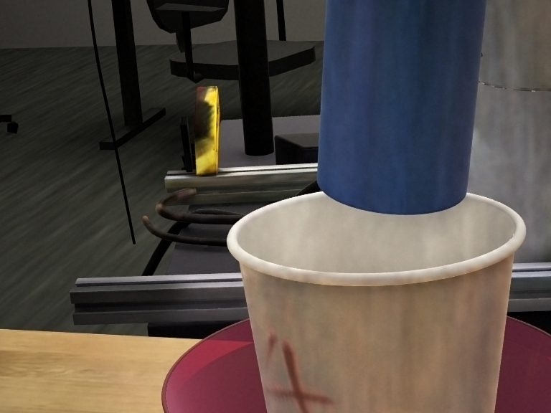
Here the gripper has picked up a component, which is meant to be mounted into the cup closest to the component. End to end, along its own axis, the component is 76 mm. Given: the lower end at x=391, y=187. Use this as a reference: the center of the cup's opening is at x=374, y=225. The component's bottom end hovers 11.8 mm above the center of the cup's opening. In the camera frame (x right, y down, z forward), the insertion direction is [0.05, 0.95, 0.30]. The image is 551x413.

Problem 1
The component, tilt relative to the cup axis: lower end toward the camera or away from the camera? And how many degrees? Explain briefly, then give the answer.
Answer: If it were straight, the component would be seen about 74° from end-on
It's seen about 69° from end-on
Its upper end leans 74 - 69 = 5° toward the camera, so its lower end points away from the camera
=> Away, 5 deg
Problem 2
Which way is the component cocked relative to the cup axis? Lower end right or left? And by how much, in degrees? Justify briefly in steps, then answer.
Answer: Lower end at x=391, y=187
30 mm back along its center line: x=402, y=78
If it were straight, that would be at x=389, y=76
The difference has a component of 12.8 px right
At about 3.89 px/mm, that's 12.8 / 3.89 = 3.3 mm
Its upper end leans asin(3.3 / 30) = 6° that way, so its lower end points left
=> Left, 6 deg
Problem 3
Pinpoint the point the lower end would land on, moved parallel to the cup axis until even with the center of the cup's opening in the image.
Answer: x=392, y=229
